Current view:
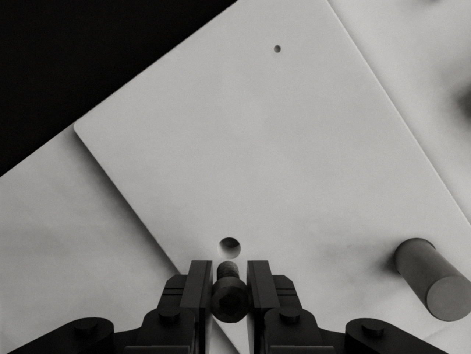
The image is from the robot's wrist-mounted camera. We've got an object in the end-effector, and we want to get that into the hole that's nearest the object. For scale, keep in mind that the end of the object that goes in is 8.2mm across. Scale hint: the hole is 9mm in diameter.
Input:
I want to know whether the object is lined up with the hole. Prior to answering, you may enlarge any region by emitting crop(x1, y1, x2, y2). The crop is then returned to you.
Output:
crop(190, 230, 290, 330)
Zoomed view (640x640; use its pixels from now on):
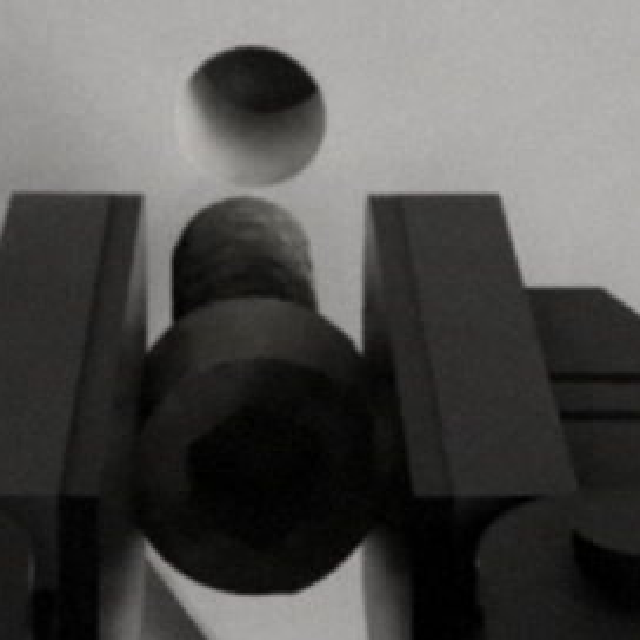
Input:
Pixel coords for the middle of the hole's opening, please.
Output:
(251, 117)
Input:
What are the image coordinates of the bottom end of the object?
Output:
(241, 263)
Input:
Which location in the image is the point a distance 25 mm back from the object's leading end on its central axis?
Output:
(255, 450)
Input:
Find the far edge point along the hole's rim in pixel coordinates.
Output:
(237, 185)
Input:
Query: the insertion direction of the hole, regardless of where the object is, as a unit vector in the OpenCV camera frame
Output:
[0.06, -0.18, 0.98]
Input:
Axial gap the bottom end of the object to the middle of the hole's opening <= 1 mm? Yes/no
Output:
no
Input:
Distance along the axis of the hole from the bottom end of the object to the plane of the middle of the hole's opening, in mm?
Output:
12.4 mm
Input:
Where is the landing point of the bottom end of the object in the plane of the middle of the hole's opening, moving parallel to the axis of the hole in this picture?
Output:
(255, 187)
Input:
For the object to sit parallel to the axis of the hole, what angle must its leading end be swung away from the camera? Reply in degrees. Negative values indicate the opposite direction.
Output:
-1.4
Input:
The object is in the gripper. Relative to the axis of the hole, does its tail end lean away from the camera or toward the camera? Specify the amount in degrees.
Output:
toward, 1.4°
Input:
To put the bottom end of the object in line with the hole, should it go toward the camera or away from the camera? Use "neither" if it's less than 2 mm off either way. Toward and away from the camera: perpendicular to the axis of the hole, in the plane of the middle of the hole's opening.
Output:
toward
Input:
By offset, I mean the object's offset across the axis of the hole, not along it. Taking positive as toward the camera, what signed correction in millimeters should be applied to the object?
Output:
+4.4 mm
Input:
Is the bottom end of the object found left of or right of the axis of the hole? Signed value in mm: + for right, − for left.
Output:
+1.1
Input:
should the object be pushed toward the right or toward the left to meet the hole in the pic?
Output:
toward the left
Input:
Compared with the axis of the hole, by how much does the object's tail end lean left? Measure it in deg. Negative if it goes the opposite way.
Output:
-5.5
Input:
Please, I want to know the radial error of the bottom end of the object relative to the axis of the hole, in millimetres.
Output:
4.6 mm
